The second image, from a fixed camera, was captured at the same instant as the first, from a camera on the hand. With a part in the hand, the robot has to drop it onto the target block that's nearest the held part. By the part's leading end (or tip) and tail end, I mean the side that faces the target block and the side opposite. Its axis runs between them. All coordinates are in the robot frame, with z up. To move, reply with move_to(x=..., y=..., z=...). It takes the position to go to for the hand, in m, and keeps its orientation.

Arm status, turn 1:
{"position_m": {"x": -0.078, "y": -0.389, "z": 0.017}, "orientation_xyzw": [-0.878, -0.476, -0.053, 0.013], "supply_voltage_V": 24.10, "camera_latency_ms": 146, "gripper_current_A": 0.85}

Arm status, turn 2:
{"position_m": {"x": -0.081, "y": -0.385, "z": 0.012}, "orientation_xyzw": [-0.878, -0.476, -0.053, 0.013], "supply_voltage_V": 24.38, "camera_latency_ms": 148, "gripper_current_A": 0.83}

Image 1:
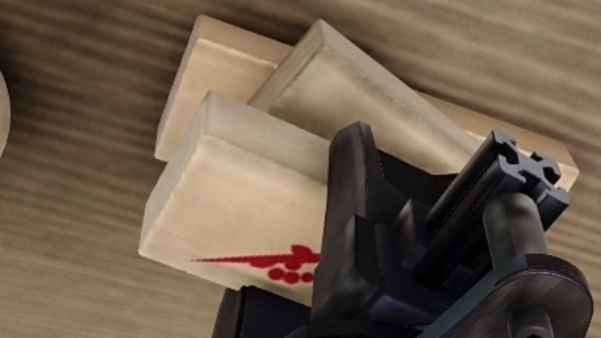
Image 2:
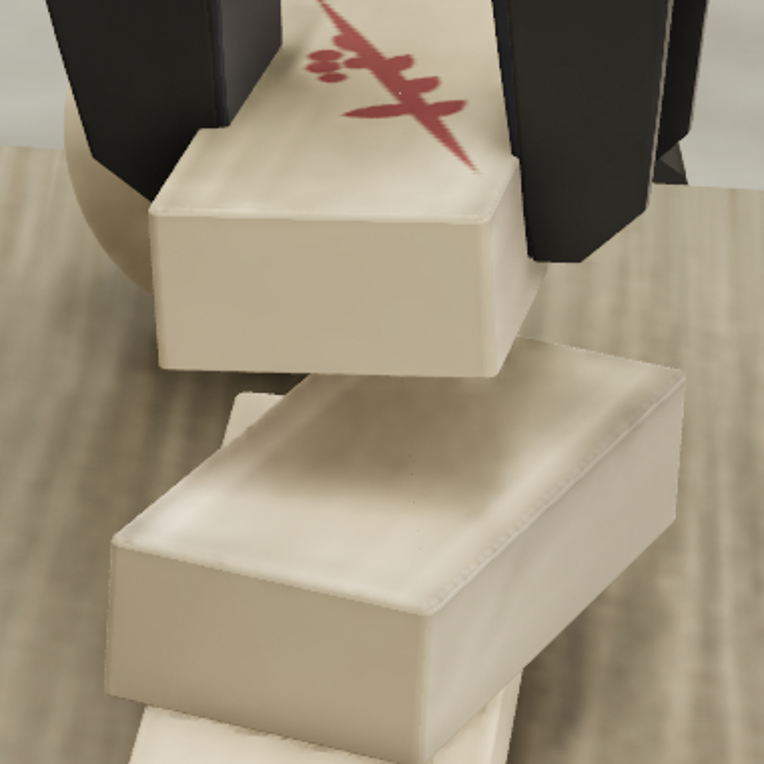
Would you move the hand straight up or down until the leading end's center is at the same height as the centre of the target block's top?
move_to(x=-0.081, y=-0.385, z=-0.001)
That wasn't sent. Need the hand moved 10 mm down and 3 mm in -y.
move_to(x=-0.081, y=-0.388, z=0.002)
